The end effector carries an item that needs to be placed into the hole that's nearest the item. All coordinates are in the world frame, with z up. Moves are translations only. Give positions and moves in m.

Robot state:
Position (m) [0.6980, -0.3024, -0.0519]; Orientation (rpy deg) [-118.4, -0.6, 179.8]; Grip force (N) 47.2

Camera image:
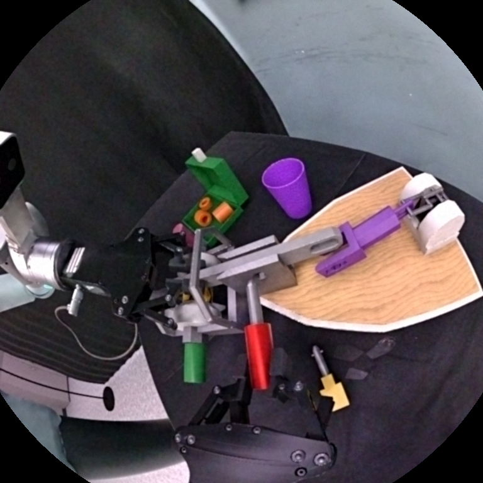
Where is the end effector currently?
[0.6980, -0.3024, -0.0519]
